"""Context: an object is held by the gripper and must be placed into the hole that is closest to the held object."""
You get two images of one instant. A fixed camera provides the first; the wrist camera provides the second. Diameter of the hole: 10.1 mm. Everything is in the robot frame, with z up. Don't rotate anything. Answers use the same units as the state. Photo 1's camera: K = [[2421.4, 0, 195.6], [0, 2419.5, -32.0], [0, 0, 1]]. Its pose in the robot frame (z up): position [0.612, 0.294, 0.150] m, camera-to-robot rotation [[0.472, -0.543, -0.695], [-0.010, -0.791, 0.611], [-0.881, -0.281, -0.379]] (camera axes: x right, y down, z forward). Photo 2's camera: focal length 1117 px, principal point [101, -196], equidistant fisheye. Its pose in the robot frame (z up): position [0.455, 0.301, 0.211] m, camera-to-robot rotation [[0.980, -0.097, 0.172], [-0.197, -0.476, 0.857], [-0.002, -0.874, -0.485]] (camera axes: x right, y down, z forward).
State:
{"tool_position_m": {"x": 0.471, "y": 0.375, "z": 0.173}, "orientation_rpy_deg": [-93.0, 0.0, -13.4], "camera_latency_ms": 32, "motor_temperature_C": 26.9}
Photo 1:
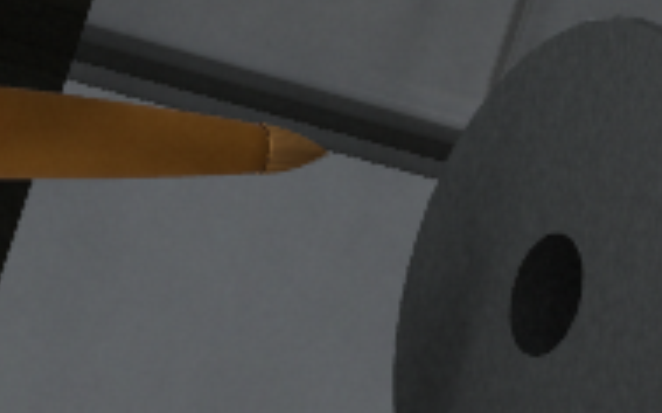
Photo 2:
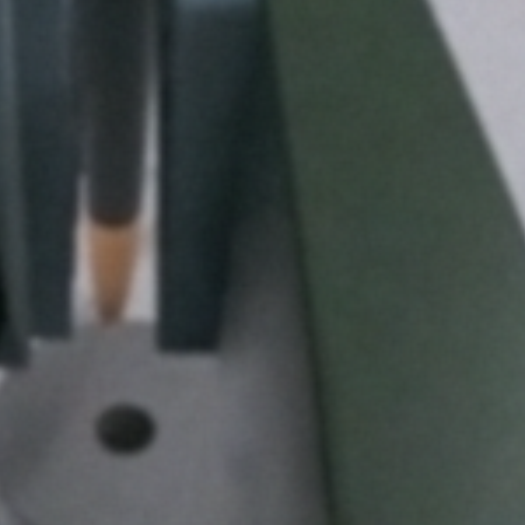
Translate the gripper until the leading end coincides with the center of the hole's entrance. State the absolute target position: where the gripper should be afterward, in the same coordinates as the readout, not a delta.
{"x": 0.472, "y": 0.367, "z": 0.154}
